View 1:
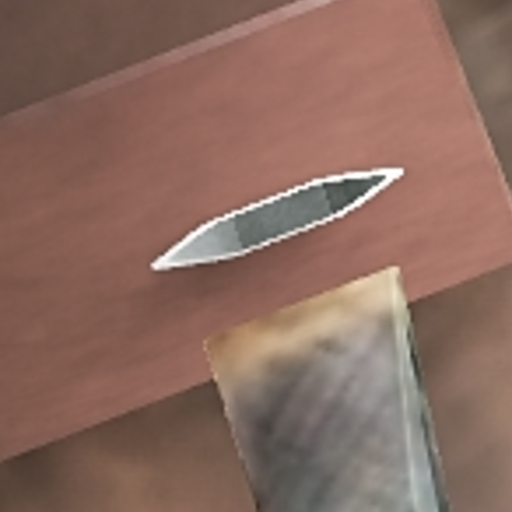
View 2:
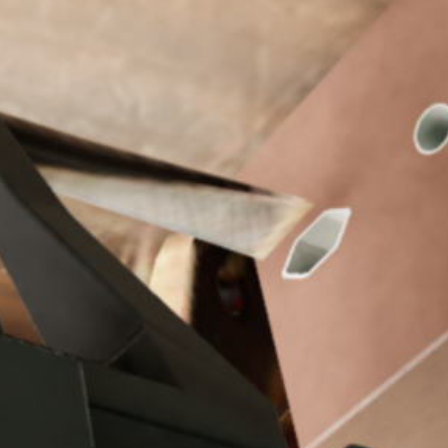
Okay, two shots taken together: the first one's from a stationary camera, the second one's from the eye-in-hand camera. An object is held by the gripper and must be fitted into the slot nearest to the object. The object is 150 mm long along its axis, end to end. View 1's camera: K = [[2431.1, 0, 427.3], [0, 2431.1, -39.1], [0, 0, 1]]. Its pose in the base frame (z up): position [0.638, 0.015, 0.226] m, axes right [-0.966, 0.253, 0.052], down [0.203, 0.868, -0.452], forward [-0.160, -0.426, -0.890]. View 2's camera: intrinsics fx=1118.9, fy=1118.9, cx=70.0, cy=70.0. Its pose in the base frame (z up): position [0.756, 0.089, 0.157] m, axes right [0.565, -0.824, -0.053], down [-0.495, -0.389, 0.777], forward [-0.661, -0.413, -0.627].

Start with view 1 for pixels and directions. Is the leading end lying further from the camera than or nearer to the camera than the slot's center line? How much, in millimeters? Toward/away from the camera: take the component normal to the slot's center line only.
0 mm

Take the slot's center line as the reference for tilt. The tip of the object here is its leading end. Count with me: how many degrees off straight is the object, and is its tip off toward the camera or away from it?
7 degrees, away from the camera.

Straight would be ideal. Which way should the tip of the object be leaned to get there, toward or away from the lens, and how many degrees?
Toward the lens, 7°

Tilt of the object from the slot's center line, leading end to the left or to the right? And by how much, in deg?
Right, 3 degrees

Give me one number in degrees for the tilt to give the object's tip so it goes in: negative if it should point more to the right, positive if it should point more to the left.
+3°
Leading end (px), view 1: [300, 304]
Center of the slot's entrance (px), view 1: [277, 218]
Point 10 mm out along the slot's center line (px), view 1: [316, 333]
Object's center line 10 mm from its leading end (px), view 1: [331, 421]
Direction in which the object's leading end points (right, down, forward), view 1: [-0.26, -0.81, 0.53]
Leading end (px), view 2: [286, 231]
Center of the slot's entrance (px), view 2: [315, 243]
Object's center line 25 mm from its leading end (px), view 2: [184, 200]
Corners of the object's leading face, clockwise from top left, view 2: [311, 199], [314, 204], [262, 261], [259, 256]
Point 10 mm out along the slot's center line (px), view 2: [274, 228]
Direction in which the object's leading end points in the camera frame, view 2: [0.83, 0.29, 0.48]
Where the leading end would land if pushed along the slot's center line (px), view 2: [316, 242]
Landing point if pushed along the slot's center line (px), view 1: [272, 220]
